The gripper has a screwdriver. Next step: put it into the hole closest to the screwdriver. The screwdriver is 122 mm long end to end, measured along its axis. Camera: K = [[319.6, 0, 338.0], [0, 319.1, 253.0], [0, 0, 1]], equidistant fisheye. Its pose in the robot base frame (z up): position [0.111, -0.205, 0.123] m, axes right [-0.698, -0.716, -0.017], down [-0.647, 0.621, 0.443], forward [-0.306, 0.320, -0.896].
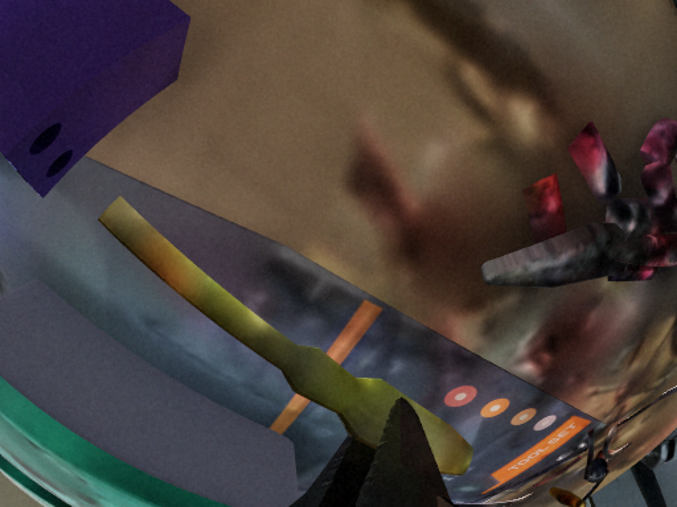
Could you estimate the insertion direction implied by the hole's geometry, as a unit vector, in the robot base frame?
[1.00, 0.00, 0.00]

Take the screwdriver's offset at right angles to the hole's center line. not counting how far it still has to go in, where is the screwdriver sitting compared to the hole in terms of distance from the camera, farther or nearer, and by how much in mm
farther, 2 mm

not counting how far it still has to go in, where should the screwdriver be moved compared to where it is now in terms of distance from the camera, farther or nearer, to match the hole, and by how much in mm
nearer, 2 mm

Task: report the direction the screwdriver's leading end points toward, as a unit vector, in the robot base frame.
[1.00, -0.01, 0.00]

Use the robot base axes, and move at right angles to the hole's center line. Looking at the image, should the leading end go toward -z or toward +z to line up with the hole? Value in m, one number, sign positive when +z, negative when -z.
0.002

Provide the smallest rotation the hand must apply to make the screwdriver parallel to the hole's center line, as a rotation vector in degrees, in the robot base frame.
[0, 0, 1]

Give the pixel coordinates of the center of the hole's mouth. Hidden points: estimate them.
[45, 139]

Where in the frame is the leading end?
[108, 206]

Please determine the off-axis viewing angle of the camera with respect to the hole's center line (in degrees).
55°

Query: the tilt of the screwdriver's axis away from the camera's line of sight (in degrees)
72°

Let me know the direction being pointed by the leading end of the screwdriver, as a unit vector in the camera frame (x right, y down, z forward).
[-0.69, -0.65, -0.31]

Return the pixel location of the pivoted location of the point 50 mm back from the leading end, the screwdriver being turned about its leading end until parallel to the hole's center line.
[301, 367]

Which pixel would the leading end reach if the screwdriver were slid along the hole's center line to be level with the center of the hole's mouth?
[49, 142]

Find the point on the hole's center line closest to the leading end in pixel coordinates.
[105, 204]
